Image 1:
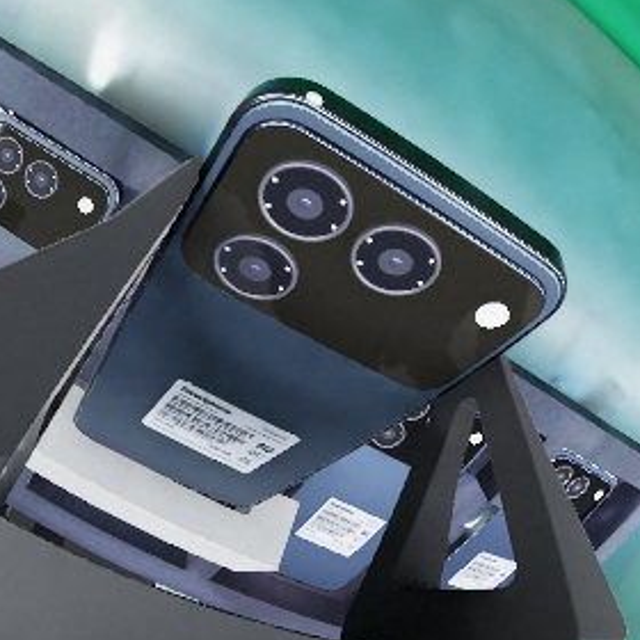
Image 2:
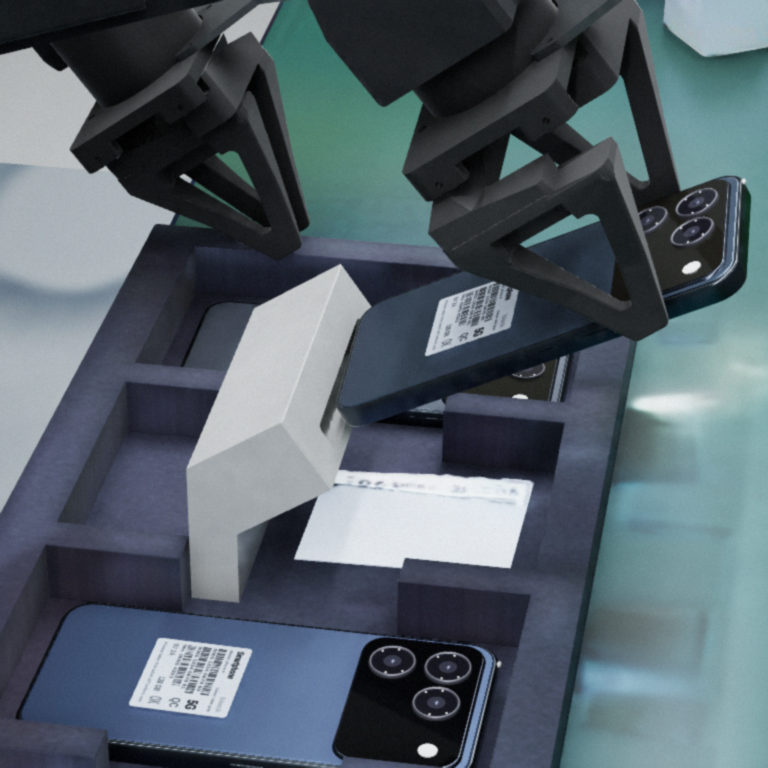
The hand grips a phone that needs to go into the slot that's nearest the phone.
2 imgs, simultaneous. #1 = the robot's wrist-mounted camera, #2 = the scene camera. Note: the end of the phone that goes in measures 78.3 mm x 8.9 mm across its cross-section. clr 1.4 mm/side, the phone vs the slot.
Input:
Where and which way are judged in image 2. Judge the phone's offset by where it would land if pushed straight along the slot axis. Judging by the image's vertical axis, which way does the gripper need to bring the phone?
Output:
Down

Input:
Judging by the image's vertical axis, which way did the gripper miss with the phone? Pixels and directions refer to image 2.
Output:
Up

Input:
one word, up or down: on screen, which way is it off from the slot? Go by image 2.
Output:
up

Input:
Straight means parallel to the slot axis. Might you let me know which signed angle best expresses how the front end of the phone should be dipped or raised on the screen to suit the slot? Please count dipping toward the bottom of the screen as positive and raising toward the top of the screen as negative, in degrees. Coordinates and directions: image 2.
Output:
+5°

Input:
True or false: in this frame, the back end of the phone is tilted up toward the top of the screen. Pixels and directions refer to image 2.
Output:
False

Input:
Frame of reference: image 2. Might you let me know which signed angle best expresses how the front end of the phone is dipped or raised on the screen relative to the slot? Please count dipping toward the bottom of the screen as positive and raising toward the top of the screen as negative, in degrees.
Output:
-5°

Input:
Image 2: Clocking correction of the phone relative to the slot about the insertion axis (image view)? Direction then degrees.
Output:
CW 2 deg

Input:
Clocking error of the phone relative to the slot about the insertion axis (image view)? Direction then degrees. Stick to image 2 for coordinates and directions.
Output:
CCW 2 deg

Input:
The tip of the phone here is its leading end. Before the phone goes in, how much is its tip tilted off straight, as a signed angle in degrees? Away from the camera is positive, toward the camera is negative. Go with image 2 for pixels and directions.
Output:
-4°

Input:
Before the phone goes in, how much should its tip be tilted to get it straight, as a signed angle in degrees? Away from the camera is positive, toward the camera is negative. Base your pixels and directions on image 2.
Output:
+4°

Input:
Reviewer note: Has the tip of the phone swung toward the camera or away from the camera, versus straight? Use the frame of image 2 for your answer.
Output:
The tip has swung 4° toward the camera.
